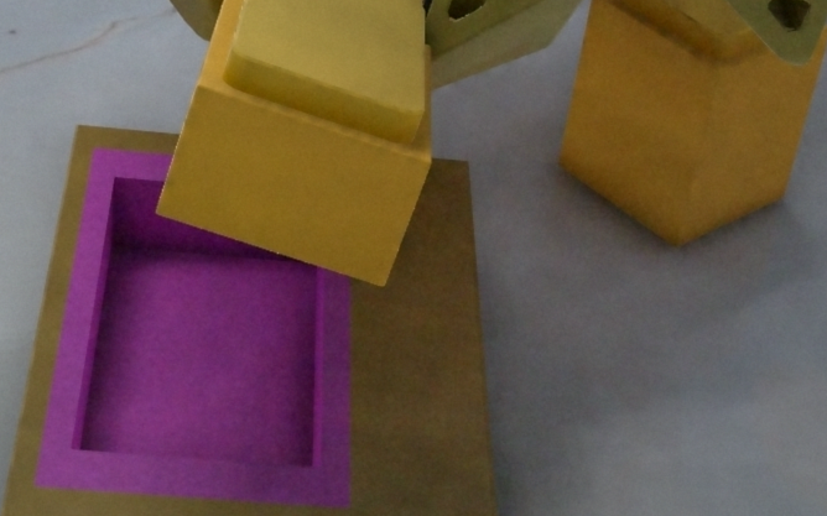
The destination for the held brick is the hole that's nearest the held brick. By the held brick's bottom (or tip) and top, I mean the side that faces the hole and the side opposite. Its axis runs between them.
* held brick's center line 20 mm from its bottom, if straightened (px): (298, 47)
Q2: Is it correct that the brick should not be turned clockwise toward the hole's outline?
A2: Yes
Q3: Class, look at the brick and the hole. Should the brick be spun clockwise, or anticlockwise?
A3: anticlockwise
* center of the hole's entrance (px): (209, 310)
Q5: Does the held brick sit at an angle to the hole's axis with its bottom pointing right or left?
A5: left
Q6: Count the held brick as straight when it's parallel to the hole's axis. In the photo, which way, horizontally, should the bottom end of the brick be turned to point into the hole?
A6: Right
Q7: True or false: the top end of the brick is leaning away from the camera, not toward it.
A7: True
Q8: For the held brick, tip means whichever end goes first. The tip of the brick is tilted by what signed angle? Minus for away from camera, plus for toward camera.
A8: +12°
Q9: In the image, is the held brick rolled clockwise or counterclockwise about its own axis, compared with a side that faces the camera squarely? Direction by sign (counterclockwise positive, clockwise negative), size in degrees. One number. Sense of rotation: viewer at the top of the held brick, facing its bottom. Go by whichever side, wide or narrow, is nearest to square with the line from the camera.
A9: 3
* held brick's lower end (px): (285, 164)
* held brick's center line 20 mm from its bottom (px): (329, 41)
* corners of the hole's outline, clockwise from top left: (114, 176), (325, 195), (320, 467), (70, 449)
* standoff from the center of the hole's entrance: 26.3 mm
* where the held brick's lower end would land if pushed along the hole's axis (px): (270, 305)
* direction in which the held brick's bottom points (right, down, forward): [-0.35, 0.86, 0.37]
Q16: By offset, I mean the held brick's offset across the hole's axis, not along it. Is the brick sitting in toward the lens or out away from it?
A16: out
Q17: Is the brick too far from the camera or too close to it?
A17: Too far from the camera, by 2.8 mm.
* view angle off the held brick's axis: 69°
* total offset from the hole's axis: 9.6 mm
